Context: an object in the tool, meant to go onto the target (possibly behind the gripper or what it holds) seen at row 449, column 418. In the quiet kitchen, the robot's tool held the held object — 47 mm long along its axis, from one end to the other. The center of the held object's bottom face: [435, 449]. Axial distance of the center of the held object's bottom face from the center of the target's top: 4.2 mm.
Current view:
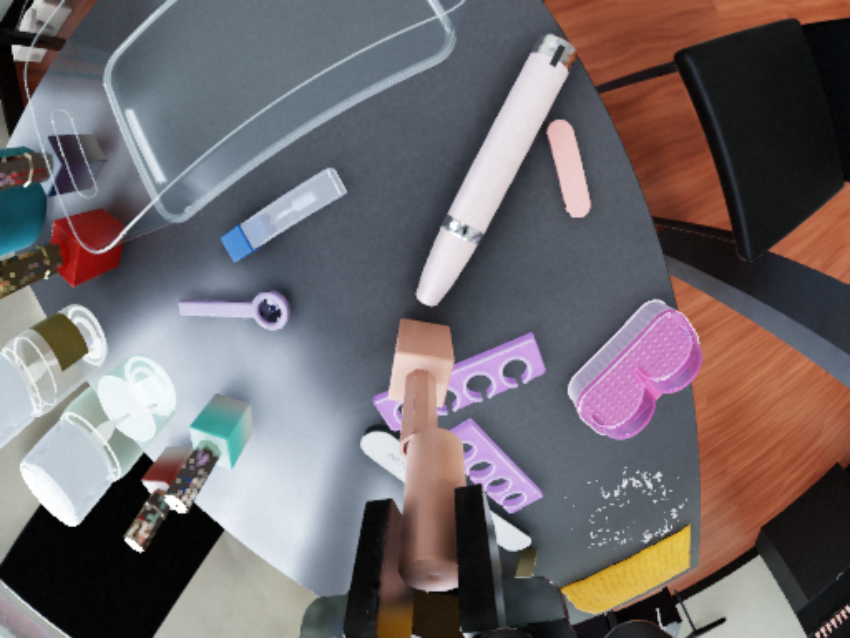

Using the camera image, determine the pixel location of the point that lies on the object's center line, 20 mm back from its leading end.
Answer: [435, 495]
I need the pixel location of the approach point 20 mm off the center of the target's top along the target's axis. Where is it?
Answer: [417, 493]
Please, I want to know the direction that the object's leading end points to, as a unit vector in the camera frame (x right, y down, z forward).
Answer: [0.02, -0.36, 0.93]
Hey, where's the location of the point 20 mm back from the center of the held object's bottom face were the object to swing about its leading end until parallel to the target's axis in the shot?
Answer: [436, 496]
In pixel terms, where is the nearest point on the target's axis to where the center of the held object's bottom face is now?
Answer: [418, 457]
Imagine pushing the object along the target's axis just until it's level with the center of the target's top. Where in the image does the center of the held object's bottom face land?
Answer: [435, 441]
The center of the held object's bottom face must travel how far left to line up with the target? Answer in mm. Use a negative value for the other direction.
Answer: 5.6
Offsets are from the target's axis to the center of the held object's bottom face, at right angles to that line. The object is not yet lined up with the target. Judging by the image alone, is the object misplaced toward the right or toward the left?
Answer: Toward the right
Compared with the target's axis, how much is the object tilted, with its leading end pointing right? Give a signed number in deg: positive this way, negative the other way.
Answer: 1
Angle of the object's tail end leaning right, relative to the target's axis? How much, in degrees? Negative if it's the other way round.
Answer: -1
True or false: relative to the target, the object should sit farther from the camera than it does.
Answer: True
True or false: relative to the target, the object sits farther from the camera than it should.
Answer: False
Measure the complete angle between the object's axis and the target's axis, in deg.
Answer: 2
